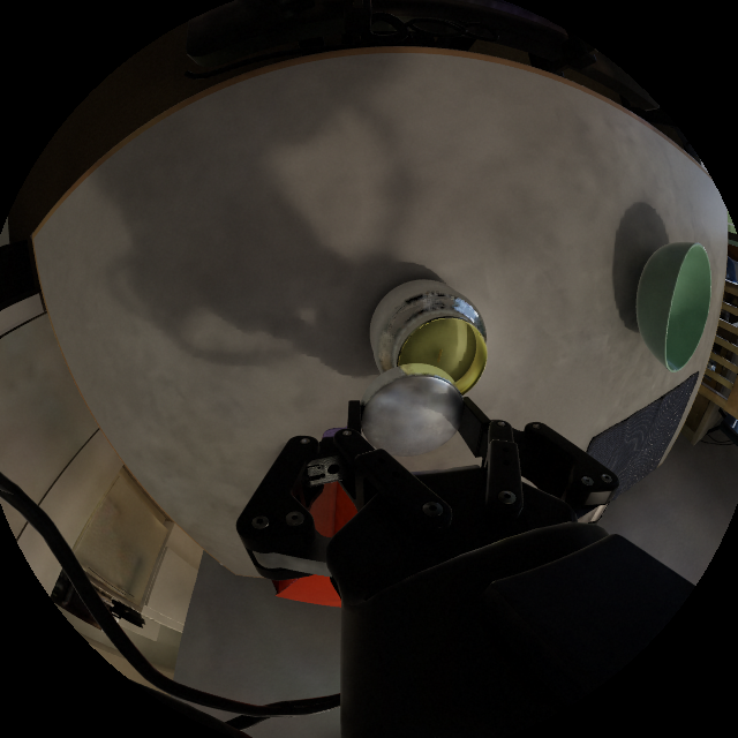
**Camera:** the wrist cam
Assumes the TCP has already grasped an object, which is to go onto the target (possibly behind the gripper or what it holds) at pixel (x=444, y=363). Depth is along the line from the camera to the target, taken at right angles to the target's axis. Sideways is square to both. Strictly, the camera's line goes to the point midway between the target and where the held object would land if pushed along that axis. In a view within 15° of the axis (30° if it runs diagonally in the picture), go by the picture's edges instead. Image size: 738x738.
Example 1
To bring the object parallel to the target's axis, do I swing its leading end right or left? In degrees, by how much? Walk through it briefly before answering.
Leading end at (410, 408)
10 mm back along its center line: (413, 418)
If it were straight, that would be at (413, 417)
The difference has a component of 0.4 px left
At about 1.66 px/mm, that's 0.4 / 1.66 = 0.2 mm
Its back end leans asin(0.2 / 10) = 1° that way, so its leading end points right
=> 1° left
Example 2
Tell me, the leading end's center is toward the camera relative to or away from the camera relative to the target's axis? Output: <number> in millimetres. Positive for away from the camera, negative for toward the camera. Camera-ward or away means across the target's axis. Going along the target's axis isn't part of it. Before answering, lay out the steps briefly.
Leading end at (410, 408), target at (444, 363)
Gap along the axis ≈ 1.5 mm
Pushed straight on, it lands at (410, 406)
Its miss has a component of 24.3 px away from the camera
Scale that way ≈ 1.35 px/mm
Offset = 24.3 / 1.35 = 18.0 mm
=> 18.0
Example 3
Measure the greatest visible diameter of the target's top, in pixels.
95
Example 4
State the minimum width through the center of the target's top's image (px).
82
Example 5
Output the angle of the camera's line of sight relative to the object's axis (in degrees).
39
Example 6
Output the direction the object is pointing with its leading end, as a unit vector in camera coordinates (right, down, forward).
[-0.05, -0.48, 0.88]
